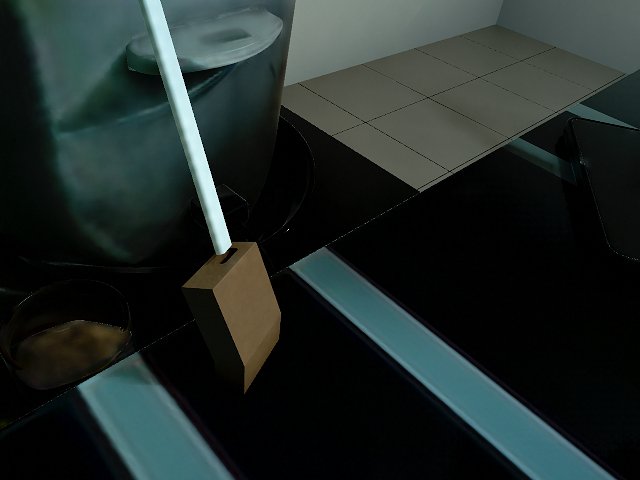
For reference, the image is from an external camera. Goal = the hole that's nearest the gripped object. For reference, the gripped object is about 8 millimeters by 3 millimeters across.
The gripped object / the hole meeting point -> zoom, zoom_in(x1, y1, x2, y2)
zoom_in(150, 150, 280, 280)
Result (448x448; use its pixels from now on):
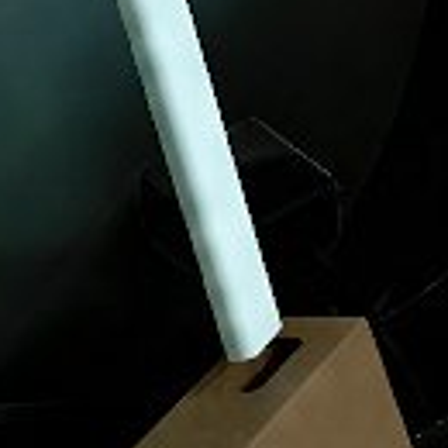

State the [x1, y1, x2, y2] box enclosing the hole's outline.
[222, 337, 301, 393]

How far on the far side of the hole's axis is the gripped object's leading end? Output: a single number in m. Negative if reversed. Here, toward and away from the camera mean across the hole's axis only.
0.000

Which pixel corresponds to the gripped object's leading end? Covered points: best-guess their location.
(255,342)

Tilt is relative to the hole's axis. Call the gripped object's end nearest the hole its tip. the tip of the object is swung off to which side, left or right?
left

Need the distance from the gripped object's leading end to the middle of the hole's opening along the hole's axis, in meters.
0.003

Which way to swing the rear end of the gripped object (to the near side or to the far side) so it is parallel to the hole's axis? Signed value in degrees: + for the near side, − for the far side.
6

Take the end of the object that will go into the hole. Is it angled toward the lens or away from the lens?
Toward the lens

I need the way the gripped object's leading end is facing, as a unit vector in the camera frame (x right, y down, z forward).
[0.20, 0.90, 0.38]

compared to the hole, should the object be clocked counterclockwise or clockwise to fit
clockwise

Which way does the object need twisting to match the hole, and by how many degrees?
Clockwise, 13°

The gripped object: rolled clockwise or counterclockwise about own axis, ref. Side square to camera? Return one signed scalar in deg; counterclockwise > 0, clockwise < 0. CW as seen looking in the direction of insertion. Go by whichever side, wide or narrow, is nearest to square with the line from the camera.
-29

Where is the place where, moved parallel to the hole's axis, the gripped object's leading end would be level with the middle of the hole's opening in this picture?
(264,366)

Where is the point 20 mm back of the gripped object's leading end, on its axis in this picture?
(194,141)

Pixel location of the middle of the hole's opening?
(262,364)

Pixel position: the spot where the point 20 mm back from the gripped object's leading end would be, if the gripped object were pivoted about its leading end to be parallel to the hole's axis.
(181,152)
